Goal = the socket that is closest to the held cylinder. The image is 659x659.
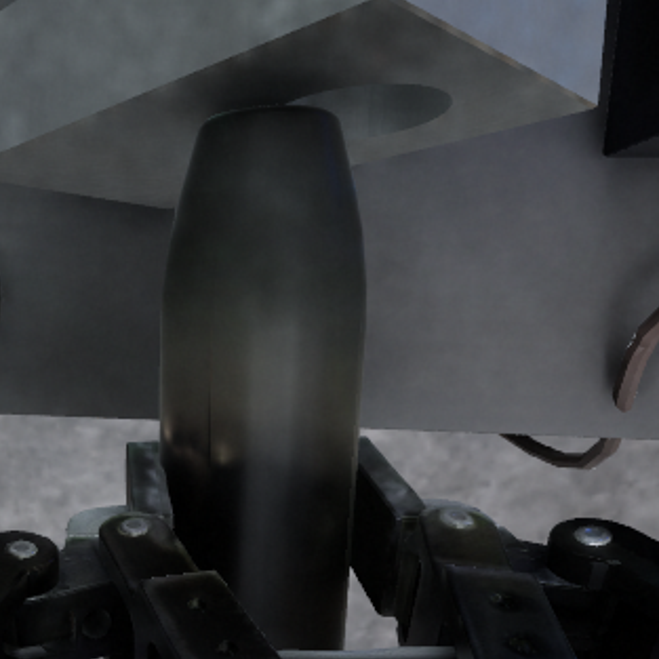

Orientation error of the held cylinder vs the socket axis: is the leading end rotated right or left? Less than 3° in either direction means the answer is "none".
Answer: none
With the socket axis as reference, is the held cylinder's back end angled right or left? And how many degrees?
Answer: left, 1°
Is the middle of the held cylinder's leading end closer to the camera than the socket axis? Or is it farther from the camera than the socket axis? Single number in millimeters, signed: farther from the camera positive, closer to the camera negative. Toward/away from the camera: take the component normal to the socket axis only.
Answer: -15.2
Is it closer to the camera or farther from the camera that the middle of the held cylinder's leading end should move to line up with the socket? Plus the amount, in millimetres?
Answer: farther, 15.2 mm
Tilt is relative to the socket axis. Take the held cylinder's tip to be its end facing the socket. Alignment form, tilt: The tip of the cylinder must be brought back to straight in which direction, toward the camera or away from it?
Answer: The tip must be brought back 6° away from the camera.
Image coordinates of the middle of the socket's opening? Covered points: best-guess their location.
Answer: [354, 115]
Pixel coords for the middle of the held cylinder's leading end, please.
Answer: [267, 117]
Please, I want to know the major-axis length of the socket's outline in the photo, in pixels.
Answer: 189 px
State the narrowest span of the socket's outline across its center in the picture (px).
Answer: 52 px
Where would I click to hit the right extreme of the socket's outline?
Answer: [451, 105]
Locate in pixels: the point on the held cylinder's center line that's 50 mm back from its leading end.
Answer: [257, 392]
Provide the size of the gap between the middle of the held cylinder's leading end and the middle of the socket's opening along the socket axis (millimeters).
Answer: 3.2 mm
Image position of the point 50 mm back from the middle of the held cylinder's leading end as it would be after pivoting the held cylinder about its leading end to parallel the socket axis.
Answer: [261, 395]
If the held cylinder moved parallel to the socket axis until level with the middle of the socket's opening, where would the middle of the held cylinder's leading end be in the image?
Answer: [268, 99]
